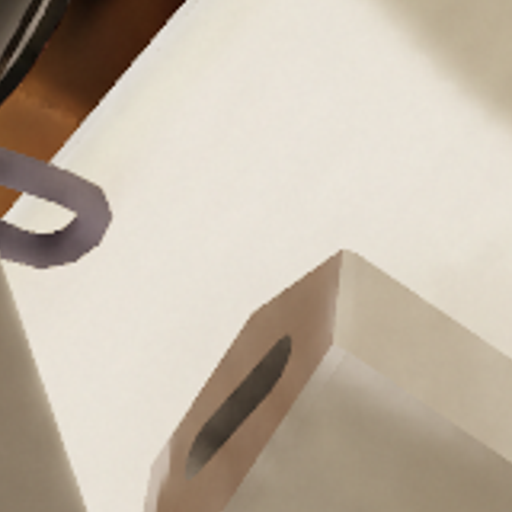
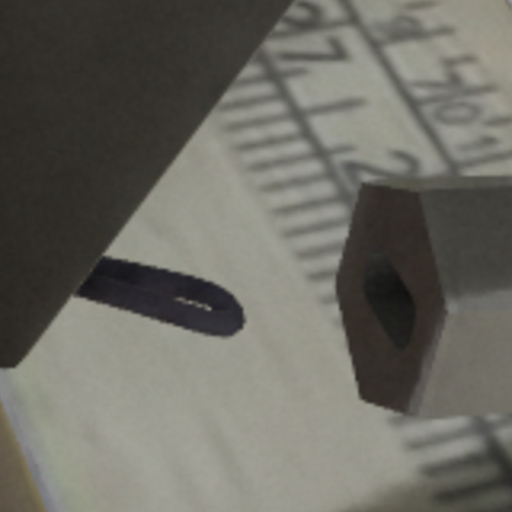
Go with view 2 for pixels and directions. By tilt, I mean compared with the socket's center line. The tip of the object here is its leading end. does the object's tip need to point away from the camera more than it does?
no
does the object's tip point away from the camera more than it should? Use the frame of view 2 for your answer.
yes
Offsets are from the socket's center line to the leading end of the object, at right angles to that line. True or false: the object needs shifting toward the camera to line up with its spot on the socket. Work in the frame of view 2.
True
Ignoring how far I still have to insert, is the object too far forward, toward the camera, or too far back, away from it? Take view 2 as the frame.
It's too far back.
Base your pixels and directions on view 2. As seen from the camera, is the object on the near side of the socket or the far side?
far
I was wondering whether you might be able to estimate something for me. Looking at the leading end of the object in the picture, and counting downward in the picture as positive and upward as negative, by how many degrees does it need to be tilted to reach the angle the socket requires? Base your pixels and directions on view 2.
-15°
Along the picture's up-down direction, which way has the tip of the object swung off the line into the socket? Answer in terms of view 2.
Downward
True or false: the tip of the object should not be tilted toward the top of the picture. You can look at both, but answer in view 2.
False
